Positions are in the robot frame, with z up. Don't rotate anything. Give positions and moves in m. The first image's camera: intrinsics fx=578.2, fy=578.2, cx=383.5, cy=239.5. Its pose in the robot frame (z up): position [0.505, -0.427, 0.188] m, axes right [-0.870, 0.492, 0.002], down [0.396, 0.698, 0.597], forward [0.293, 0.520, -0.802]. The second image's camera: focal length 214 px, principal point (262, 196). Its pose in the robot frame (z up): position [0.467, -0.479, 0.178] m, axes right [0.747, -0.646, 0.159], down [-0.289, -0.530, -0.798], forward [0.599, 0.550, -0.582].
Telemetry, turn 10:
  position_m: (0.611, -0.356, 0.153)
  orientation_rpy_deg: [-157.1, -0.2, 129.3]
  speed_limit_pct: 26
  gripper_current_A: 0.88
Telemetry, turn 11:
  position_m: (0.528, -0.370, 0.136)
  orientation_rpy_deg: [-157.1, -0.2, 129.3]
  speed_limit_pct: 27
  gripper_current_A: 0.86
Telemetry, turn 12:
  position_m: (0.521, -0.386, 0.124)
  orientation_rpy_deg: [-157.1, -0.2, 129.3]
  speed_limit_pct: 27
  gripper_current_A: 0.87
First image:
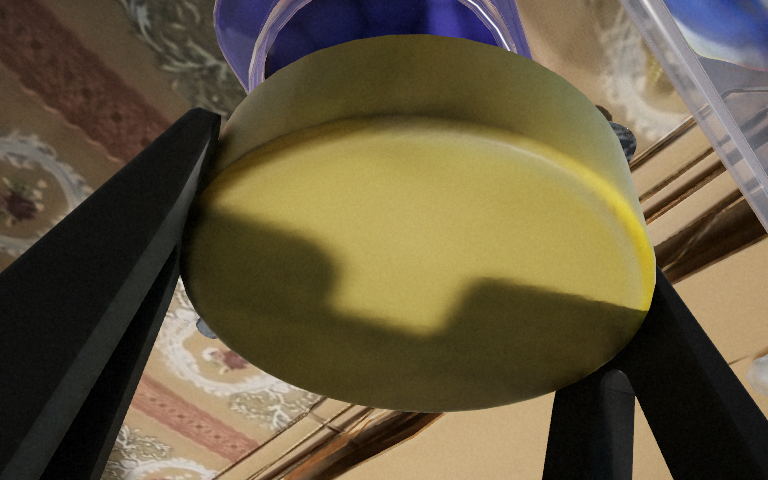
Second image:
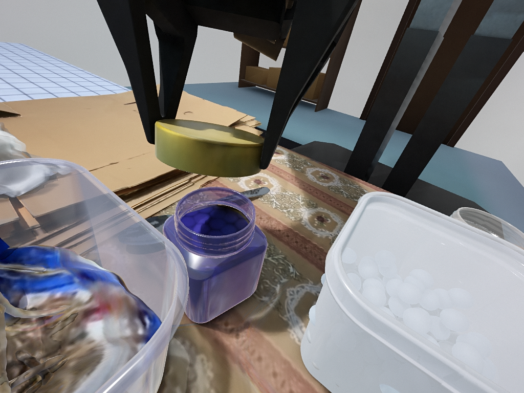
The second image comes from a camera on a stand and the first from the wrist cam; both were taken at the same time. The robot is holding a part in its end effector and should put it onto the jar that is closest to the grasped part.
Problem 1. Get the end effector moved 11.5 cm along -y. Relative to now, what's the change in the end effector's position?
(0.000, -0.115, 0.000)
